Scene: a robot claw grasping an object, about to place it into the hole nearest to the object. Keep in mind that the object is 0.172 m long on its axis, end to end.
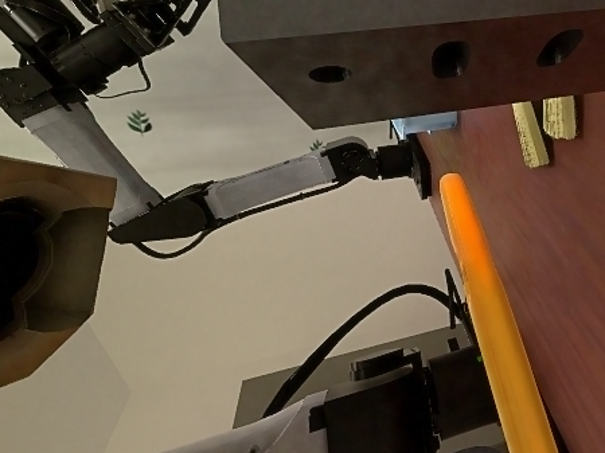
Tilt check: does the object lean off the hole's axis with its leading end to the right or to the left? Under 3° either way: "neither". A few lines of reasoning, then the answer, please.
Leading end at (448, 174)
30 mm back along its center line: (499, 343)
If it were straight, that would be at (478, 349)
The difference has a component of 21.8 px to the right
At about 5.99 px/mm, that's 21.8 / 5.99 = 3.6 mm
Its back end leans asin(3.6 / 30) = 7° that way, so its leading end points to the left
Final answer: Left
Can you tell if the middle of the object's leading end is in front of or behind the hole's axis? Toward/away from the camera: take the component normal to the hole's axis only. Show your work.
Leading end at (448, 174), hole at (450, 61)
Gap along the axis ≈ 22.8 mm
Pushed straight in, it lands at (427, 55)
Its miss has a component of 9.9 px toward the viewer
Scale that way ≈ 2.2 px/mm
Offset = 9.9 / 2.2 = 4.5 mm
Final answer: In front
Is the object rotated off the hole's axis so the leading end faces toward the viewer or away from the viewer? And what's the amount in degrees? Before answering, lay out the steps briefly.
Leading end at (448, 174)
30 mm back along its center line: (499, 343)
If it were straight, that would be at (478, 349)
The difference has a component of 0.4 px toward the viewer
At about 1.87 px/mm, that's 0.4 / 1.87 = 0.2 mm
Its back end leans asin(0.2 / 30) = 0° that way
Final answer: 0°
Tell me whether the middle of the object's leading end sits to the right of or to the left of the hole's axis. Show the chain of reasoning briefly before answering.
Leading end at (448, 174), hole at (450, 61)
Gap along the axis ≈ 22.8 mm
Pushed straight in, it lands at (427, 55)
Its miss has a component of 21.8 px to the left
Scale that way ≈ 5.18 px/mm
Offset = 21.8 / 5.18 = 4.2 mm
Final answer: Left
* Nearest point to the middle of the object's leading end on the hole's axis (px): (471, 173)
